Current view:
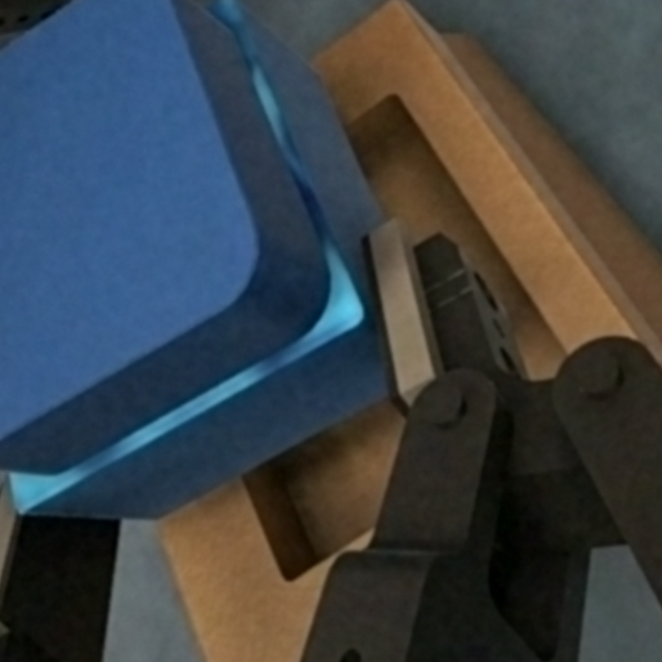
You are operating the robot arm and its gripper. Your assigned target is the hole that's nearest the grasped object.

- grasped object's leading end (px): (238, 279)
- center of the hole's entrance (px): (344, 319)
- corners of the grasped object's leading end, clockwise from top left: (75, 217), (316, 66), (452, 360), (149, 524)
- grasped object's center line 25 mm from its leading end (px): (169, 248)
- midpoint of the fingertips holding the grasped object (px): (236, 368)
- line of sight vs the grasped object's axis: 32 degrees
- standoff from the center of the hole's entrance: 13.3 mm
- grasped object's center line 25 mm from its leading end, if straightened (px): (167, 257)
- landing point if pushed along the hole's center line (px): (271, 289)
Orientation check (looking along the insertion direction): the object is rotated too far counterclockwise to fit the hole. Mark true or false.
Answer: False
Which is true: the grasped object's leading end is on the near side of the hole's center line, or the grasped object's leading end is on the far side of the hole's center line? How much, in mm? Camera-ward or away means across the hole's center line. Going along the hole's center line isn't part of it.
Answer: far side, 17.3 mm
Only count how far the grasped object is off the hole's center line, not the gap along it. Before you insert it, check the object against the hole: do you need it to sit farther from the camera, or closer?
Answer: Closer
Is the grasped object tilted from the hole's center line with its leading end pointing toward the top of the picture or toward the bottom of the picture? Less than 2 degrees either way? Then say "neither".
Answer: down
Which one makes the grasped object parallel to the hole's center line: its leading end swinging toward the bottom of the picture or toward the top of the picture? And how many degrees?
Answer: up, 3 degrees
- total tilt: 3 degrees
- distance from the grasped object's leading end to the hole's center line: 17.4 mm
